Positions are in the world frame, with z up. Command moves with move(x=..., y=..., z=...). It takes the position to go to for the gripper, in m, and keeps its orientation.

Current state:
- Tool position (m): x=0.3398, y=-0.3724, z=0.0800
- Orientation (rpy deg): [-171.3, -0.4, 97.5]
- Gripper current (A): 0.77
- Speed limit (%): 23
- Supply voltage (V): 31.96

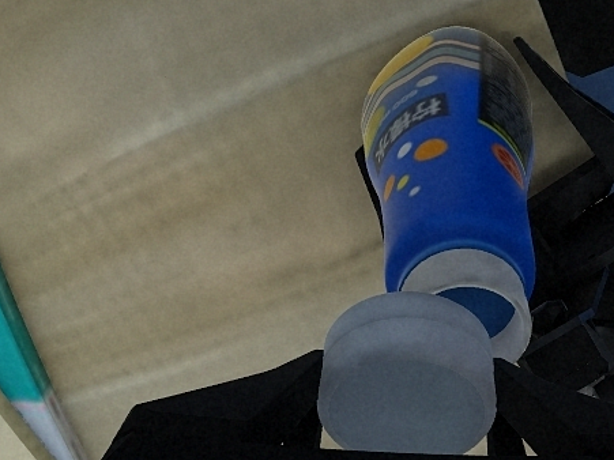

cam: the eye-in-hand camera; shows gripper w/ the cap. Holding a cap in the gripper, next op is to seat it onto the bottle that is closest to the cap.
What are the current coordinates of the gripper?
x=0.3398, y=-0.3724, z=0.0800
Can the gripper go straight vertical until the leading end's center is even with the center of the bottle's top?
move(x=0.3398, y=-0.3724, z=0.0687)
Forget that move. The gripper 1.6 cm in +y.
move(x=0.3398, y=-0.3564, z=0.0800)
